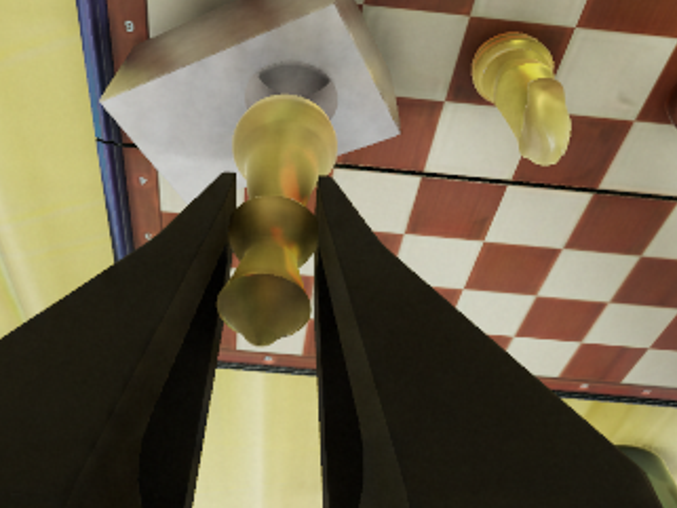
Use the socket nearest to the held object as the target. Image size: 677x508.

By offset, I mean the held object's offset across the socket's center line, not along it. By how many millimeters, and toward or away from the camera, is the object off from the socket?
1.7 mm toward the camera.
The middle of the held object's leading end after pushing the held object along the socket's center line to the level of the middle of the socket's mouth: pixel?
(290, 95)
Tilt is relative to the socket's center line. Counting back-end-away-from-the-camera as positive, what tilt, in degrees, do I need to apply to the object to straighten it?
6 degrees
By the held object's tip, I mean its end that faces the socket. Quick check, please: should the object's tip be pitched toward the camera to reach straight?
Yes
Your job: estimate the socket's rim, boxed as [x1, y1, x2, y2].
[244, 60, 338, 136]
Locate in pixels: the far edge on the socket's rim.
(287, 136)
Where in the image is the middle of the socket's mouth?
(291, 100)
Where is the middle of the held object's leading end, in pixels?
(286, 134)
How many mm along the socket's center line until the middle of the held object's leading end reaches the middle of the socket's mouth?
17.2 mm
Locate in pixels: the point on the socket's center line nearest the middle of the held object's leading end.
(287, 140)
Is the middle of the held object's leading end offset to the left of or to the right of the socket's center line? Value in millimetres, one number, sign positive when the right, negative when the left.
-0.4
